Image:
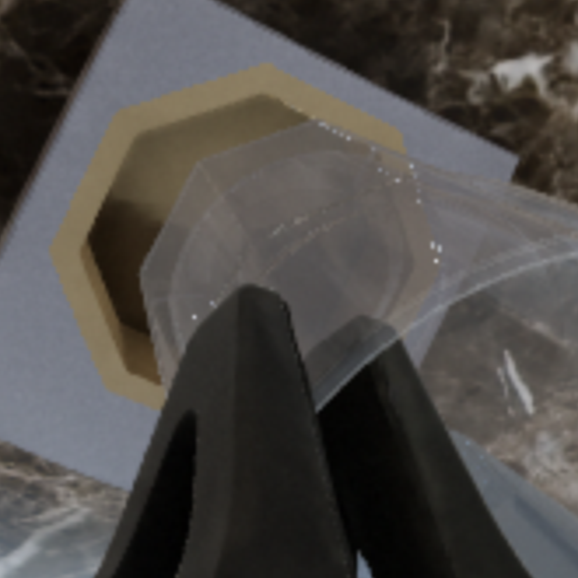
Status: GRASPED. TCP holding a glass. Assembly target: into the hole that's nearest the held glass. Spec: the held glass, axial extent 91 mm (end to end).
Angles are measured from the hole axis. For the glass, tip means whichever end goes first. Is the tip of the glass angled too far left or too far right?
Too far left

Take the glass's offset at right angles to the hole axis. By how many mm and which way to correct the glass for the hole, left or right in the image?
8.3 mm left

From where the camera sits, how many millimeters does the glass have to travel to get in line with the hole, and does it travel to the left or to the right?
8.3 mm, to the left

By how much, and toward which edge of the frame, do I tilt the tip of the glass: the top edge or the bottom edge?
8° toward the bottom edge

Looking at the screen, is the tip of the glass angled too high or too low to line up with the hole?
Too high
